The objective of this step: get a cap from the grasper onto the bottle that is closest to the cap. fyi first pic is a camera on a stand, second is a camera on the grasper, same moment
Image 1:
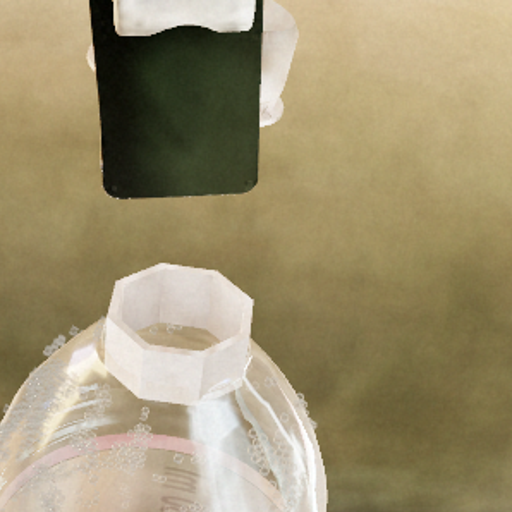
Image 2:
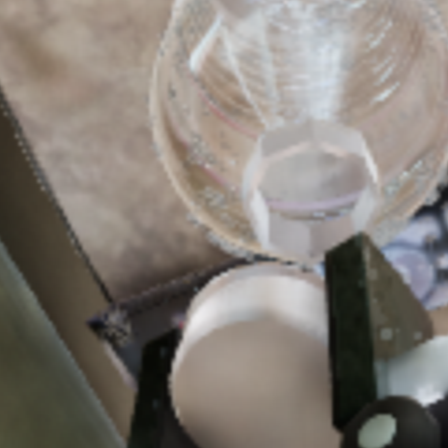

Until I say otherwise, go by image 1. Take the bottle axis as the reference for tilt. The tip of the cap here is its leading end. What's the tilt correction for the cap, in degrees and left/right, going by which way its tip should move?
9° right
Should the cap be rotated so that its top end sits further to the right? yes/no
no
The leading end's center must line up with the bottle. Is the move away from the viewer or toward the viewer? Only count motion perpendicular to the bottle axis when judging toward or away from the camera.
Toward
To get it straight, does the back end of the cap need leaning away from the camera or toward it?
Toward the camera
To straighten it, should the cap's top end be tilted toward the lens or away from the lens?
Toward the lens, 10 degrees.
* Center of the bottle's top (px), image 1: (182, 308)
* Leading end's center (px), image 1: (185, 84)
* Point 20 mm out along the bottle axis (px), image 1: (193, 207)
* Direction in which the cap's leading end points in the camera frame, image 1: [-0.31, 0.83, 0.47]
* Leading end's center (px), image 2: (279, 352)
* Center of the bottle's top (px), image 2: (313, 203)
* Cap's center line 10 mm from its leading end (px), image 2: (265, 387)
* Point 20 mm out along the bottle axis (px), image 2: (318, 261)
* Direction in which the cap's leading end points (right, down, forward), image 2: [0.19, -0.43, 0.88]
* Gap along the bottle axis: 36.0 mm
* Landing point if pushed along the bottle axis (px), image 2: (276, 236)
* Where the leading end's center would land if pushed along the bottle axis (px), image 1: (167, 275)
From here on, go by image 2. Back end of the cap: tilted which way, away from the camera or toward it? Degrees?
Toward the camera, 5°
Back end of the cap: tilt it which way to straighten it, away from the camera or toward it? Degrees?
Away from the camera, 5°
